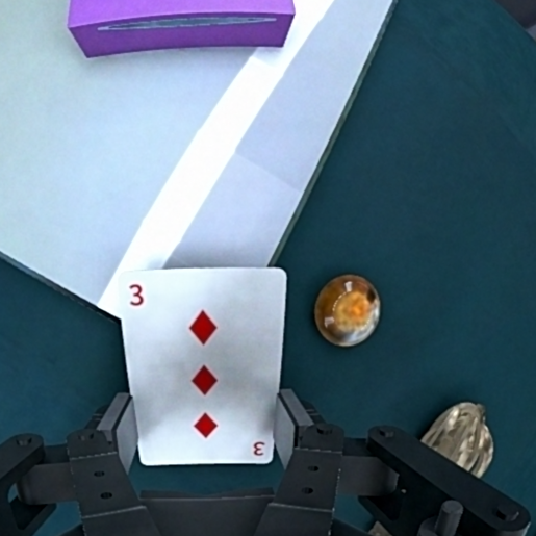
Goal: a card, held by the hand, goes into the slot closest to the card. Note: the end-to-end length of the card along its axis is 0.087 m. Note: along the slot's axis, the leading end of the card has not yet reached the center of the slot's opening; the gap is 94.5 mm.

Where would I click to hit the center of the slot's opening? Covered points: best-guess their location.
[186, 22]

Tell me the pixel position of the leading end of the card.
[201, 268]

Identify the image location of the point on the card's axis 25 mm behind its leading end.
[203, 337]

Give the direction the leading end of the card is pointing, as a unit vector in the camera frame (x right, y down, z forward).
[-0.02, -0.94, -0.34]

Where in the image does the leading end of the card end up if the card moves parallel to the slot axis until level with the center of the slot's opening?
[191, 19]

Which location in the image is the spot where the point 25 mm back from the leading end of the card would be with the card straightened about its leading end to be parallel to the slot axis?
[204, 342]

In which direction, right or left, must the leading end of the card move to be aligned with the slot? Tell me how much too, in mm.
2.1 mm left

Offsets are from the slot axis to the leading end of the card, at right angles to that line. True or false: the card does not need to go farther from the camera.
False

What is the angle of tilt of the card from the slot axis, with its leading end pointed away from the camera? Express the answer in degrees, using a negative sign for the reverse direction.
-13.6

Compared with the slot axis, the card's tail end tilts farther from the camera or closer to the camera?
Farther

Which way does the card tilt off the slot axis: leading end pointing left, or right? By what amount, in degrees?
0.8 deg right
